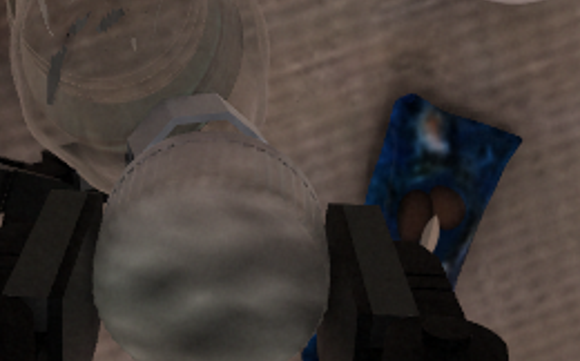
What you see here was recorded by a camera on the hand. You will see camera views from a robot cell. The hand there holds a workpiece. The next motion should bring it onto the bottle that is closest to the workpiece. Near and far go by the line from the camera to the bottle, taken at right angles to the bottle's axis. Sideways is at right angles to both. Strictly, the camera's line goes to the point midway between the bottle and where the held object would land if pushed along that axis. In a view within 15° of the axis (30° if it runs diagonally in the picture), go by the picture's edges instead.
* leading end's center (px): [213, 230]
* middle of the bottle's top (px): [204, 179]
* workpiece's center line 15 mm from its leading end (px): [210, 283]
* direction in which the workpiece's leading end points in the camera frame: [0.05, -0.43, 0.90]
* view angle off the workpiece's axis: 28 degrees
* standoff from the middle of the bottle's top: 4.08 cm
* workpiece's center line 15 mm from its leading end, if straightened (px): [233, 271]
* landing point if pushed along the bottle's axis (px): [171, 147]
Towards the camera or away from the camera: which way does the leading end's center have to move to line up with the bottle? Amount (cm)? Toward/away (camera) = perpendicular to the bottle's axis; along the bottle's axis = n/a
away, 0.83 cm
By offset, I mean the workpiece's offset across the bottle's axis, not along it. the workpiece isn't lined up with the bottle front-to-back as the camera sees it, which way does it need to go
back, away from the camera
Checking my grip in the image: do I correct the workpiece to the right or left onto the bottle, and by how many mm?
Right, 2.6 mm
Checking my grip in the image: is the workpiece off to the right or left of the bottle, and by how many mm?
Left, 2.6 mm
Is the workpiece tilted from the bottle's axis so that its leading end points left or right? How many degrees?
right, 13 degrees
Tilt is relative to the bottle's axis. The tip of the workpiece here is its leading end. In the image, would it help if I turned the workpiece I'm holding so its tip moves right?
No
